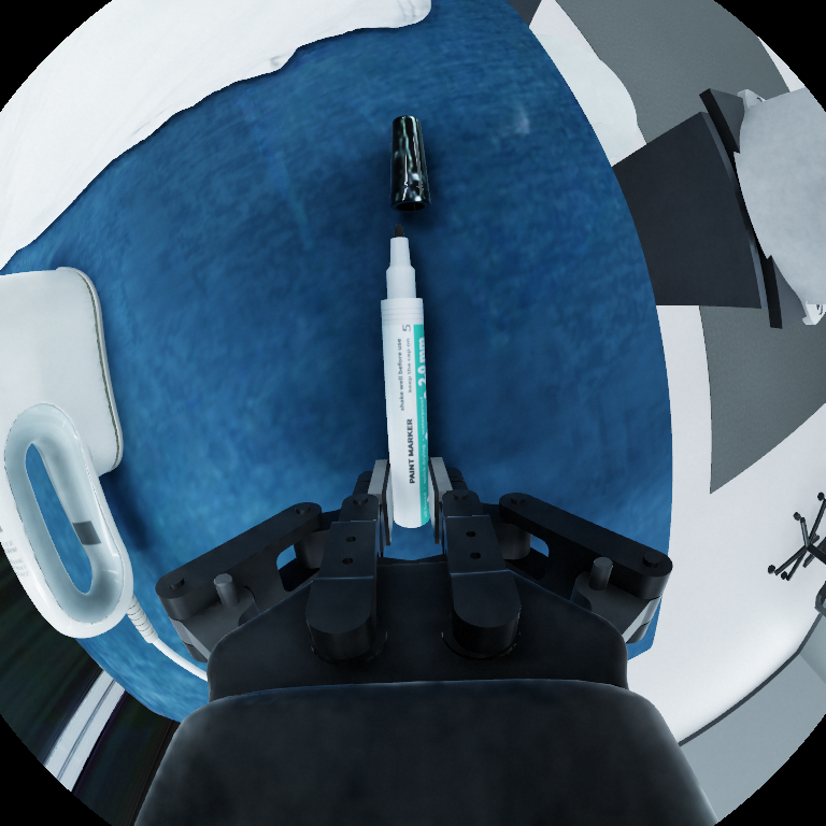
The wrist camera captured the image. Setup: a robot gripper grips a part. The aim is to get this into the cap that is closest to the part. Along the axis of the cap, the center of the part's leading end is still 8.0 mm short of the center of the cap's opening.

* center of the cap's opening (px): (410, 206)
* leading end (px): (398, 224)
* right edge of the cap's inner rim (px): (424, 206)
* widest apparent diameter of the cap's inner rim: 28 px
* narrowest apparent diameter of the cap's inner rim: 9 px
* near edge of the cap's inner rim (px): (410, 202)
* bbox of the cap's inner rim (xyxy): [396, 202, 424, 210]
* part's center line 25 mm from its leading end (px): (401, 283)
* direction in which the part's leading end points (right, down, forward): [-0.04, -0.97, -0.23]
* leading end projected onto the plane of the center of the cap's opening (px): (397, 205)
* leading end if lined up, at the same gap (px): (411, 224)

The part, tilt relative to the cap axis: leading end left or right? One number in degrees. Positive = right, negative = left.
0

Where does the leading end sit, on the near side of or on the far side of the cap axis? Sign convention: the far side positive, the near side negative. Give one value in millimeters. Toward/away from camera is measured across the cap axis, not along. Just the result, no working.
-1.9
